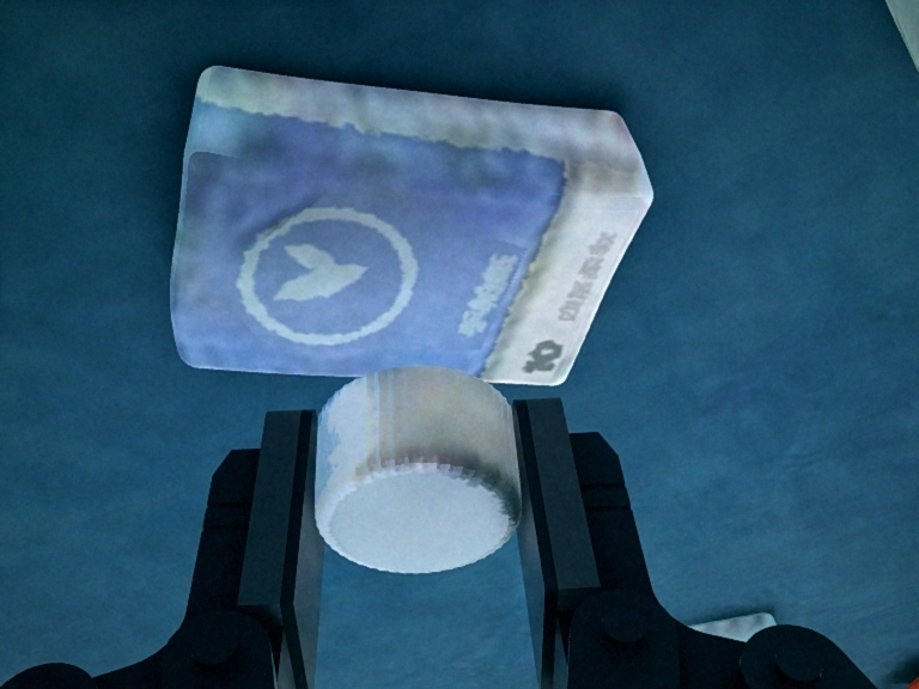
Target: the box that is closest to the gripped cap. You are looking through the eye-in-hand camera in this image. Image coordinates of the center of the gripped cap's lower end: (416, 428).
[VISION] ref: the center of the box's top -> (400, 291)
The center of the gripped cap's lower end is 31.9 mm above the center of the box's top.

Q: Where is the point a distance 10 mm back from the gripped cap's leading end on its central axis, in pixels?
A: (418, 483)
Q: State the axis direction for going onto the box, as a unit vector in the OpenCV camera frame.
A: [-0.11, -0.78, 0.62]
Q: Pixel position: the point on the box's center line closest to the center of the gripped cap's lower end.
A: (416, 446)
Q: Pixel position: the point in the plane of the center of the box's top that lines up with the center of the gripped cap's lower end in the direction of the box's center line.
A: (399, 272)
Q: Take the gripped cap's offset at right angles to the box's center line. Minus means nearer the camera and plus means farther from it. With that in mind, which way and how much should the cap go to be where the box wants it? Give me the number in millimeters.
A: +4.9 mm
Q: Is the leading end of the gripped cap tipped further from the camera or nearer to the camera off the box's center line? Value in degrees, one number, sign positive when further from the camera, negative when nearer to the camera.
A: 3
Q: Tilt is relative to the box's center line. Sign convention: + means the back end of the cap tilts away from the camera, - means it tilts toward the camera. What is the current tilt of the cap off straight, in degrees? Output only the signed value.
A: -3
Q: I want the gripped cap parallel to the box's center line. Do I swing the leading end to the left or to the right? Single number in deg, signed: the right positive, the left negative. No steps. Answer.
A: -3
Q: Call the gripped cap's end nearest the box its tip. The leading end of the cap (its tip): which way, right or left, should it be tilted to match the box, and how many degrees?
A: Left, 3°
